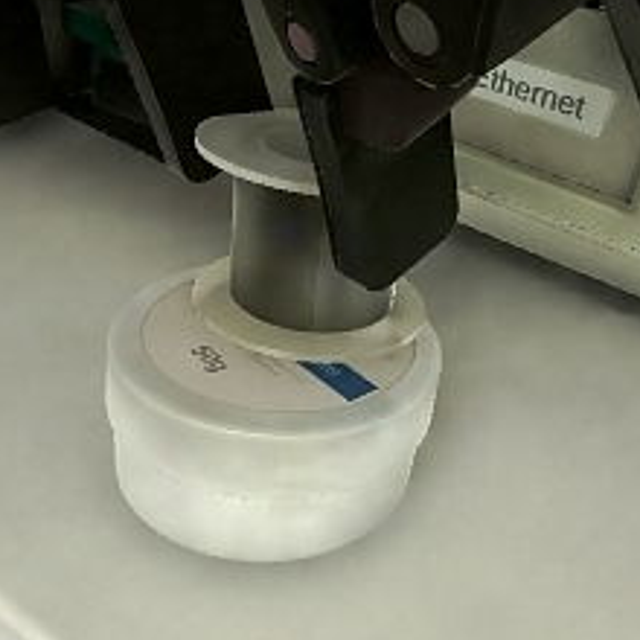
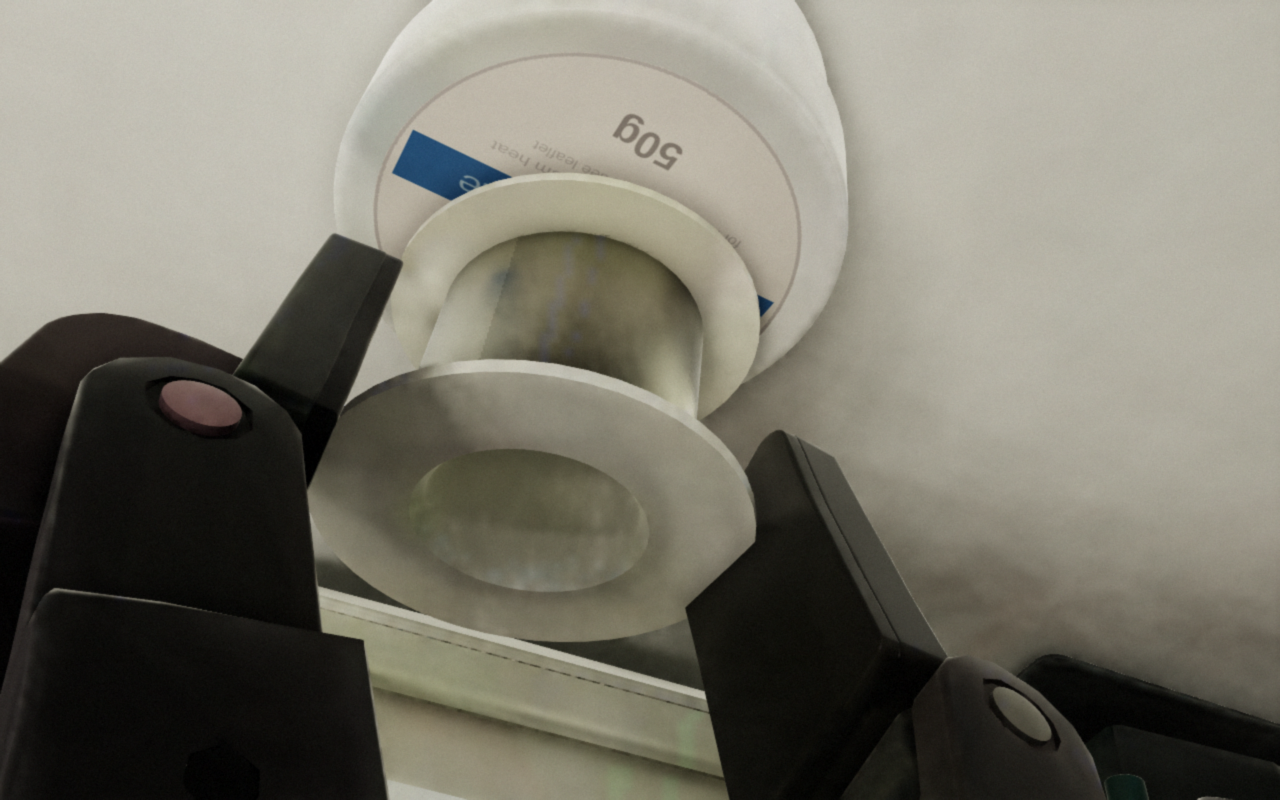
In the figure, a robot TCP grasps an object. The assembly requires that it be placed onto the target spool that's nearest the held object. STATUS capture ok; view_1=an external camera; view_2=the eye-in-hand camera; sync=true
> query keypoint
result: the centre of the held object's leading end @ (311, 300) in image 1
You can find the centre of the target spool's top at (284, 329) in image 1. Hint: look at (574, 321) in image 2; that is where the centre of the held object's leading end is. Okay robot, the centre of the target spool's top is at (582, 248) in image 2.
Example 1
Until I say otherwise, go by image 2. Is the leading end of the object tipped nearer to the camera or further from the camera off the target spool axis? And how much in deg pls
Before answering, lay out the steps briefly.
Leading end at (574, 321)
30 mm back along its center line: (532, 513)
If it were straight, that would be at (528, 510)
The difference has a component of 2.2 px further from the camera
At about 6.29 px/mm, that's 2.2 / 6.29 = 0.3 mm
Its rear end leans asin(0.3 / 30) = 1° that way, so its leading end points nearer to the camera
Answer: nearer, 1°
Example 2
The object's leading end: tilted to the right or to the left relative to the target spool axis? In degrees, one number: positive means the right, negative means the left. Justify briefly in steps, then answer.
Leading end at (574, 321)
30 mm back along its center line: (532, 513)
If it were straight, that would be at (528, 510)
The difference has a component of 4.9 px to the right
At about 9.99 px/mm, that's 4.9 / 9.99 = 0.5 mm
Its rear end leans asin(0.5 / 30) = 1° that way, so its leading end points to the left
Answer: -1
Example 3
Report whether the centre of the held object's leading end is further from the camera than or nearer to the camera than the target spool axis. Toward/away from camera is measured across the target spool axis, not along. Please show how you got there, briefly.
Image 2: leading end at (574, 321), target spool at (582, 248)
Image 1: leading end at (311, 300), target spool at (284, 329)
Let g be the gap along the axis, d the offset away from image 2's camera, and s the offset to the right in image 2
s ≈ 1.2 mm
In image 2 it looks 8.7 mm out along the axis: 0.6 g + 0.8 d - 0.01 s = 8.7
In image 1 it looks 5.9 mm out along the axis: 0.83 g + 0.45 d + 0.31 s = 5.9
Solving: g = 1.3 mm, d = 9.9 mm
Answer: further
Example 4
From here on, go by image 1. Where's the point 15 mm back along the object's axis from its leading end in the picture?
(319, 231)
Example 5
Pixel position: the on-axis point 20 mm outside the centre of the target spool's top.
(295, 232)
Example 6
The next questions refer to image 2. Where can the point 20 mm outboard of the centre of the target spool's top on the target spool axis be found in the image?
(552, 363)
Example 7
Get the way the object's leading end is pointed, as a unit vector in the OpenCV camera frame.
[0.10, -0.70, 0.71]
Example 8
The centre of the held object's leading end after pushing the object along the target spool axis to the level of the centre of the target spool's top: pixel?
(576, 314)
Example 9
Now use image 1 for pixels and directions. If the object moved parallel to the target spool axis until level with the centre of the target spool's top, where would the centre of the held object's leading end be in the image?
(311, 306)
